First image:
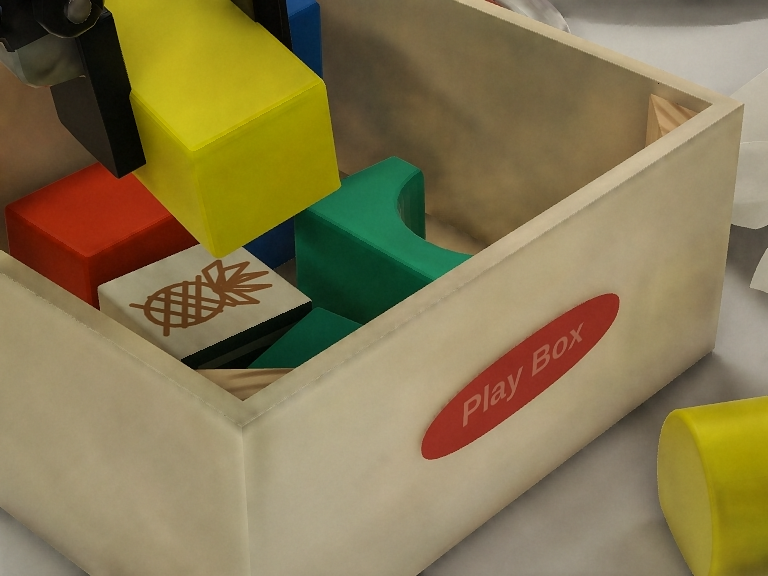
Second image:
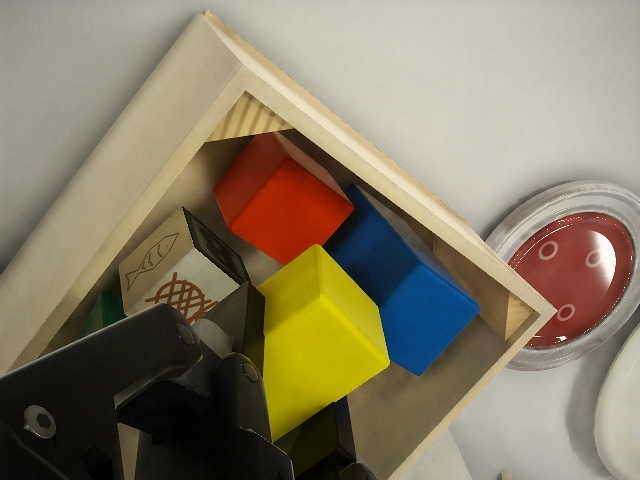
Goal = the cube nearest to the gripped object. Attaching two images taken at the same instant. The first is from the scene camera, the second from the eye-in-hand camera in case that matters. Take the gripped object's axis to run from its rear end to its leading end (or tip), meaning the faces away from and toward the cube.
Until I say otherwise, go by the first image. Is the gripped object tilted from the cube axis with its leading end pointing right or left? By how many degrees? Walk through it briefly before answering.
Leading end at [192, 137]
20 mm back along its center line: [177, 60]
If it were straight, that would be at [184, 45]
The difference has a component of 8.3 px left
At about 5.41 px/mm, that's 8.3 / 5.41 = 1.5 mm
Its rear end leans asin(1.5 / 20) = 4° that way, so its leading end points right
Final answer: 4° right

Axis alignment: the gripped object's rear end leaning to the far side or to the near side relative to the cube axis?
Near side

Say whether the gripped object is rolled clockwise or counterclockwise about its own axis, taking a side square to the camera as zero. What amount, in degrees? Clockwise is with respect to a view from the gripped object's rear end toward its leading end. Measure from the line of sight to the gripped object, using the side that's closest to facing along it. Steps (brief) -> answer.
Across its leading end, its midline runs from [129, 173] to [253, 103]
Square to the camera, that would run from [118, 151] to [266, 124]
So it's rolled about 26° counterclockwise
Final answer: 26° counterclockwise

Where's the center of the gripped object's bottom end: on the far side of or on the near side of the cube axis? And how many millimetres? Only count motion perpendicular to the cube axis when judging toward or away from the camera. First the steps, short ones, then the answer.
The first image: leading end at [192, 137], cube at [203, 291]
The second image: leading end at [268, 334], cube at [193, 308]
Let g be the gap along the axis, d the offset away from the first image's camera, and s the offset to the right in the first image
s ≈ 0.3 mm
In the first image it looks 29.9 mm out along the axis: 0.82 g + 0.58 d = 29.9
In the second image it looks 18.1 mm across the axis (right is positive): 1.0 d = 18.1
Solving: g = 23.7 mm, d = 18.1 mm
Final answer: 18.1 mm to the far side

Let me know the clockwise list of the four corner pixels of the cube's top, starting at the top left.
[93, 284], [226, 229], [315, 299], [178, 360]

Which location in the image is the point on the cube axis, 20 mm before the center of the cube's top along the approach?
[196, 204]

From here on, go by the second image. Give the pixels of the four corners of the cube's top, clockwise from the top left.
[121, 314], [195, 246], [262, 302], [192, 365]

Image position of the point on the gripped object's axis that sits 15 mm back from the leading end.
[267, 365]

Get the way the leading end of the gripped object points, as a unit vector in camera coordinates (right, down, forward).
[-0.06, -0.45, 0.89]

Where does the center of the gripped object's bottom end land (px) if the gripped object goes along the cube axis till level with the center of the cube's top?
[249, 291]

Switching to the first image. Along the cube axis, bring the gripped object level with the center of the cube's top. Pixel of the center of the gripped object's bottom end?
[201, 239]

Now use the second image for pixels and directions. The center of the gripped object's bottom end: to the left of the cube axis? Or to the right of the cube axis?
Right

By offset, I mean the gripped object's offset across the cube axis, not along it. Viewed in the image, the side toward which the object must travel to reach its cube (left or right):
Left
